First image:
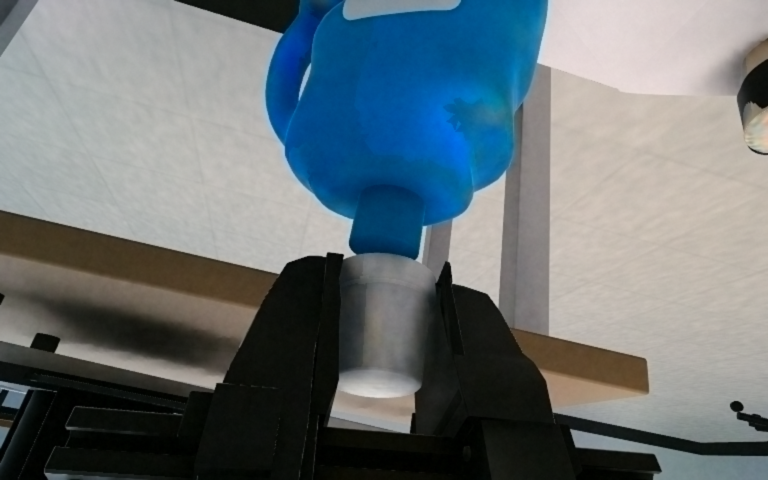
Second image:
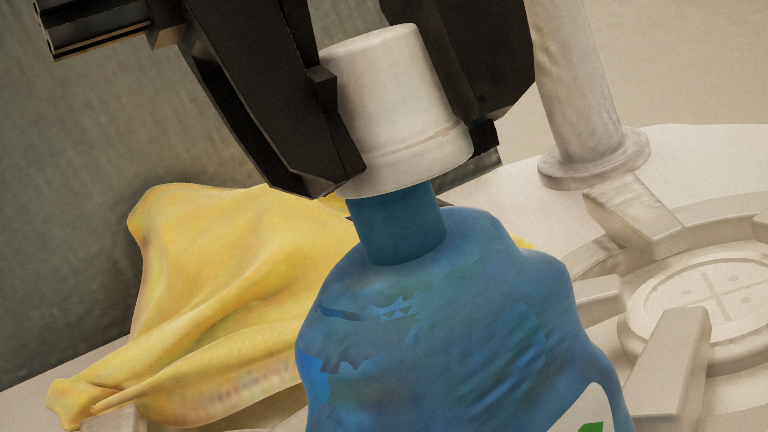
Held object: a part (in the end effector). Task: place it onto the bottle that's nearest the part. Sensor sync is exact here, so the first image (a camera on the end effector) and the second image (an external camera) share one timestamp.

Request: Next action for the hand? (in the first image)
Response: Swing the part's tail end 5.1° left and 8.8° farther from the camera, pivoting on its leading end. Shift the part 8 mm closer to the camera. Then guide it straight on.
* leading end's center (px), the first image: (382, 280)
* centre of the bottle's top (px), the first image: (383, 251)
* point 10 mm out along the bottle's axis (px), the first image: (375, 294)
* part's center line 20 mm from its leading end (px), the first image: (376, 365)
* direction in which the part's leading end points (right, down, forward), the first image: [0.05, -0.83, 0.56]
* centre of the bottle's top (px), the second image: (385, 184)
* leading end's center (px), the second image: (405, 173)
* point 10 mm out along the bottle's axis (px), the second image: (367, 133)
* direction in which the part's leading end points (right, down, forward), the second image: [0.31, 0.93, 0.21]
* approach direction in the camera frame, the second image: [0.32, 0.87, 0.38]
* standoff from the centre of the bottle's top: 4 mm
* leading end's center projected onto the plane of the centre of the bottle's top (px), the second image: (411, 191)
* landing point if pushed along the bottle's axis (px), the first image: (384, 266)
